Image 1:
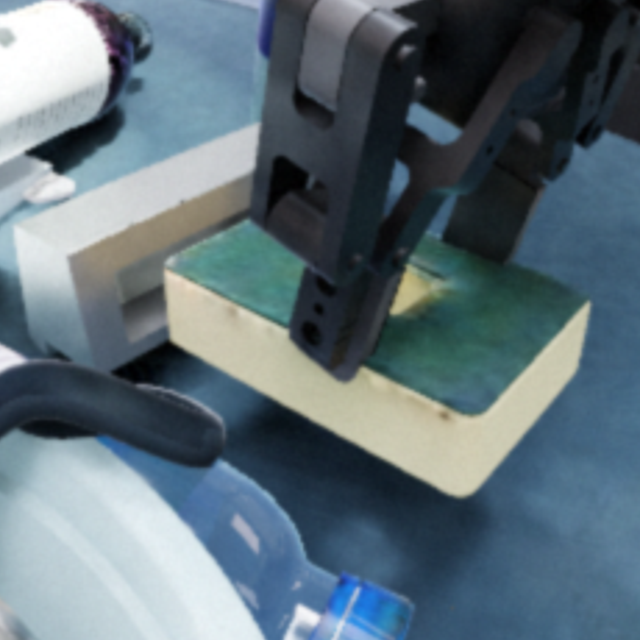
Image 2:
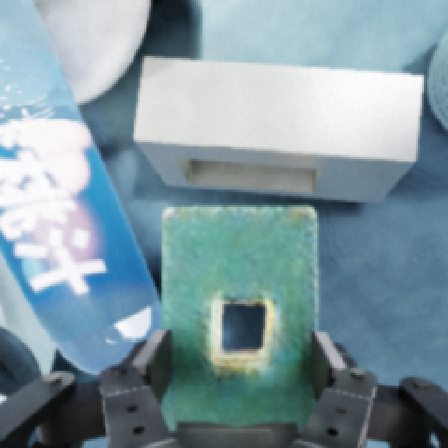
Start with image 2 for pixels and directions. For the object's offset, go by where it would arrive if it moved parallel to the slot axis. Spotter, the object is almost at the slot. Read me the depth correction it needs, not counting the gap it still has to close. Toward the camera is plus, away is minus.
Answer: -10.2 mm
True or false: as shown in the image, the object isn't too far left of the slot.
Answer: False
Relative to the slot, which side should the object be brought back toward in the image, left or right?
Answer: Right
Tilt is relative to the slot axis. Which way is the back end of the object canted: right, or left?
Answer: It's canted right.
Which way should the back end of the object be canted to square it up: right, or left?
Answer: It should be canted left.
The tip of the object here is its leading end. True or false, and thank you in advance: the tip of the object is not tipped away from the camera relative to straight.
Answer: True
